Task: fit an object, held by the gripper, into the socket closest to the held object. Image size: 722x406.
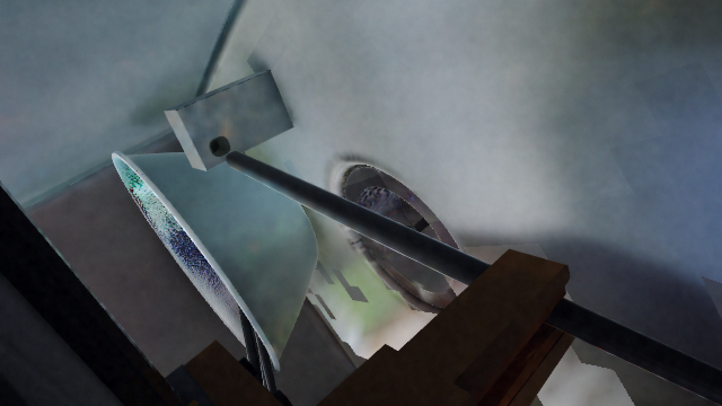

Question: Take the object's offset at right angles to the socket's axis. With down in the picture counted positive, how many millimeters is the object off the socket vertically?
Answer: 5.4 mm
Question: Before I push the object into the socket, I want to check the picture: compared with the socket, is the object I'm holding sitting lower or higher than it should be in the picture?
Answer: lower
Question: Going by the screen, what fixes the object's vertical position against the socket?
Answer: Bring it higher
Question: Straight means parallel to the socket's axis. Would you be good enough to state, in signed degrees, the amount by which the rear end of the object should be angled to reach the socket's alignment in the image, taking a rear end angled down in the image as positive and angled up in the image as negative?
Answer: -6.2°
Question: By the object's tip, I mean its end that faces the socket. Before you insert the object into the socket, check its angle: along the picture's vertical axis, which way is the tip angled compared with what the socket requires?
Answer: Up
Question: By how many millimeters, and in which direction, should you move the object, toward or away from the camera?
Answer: 1.9 mm away from the camera
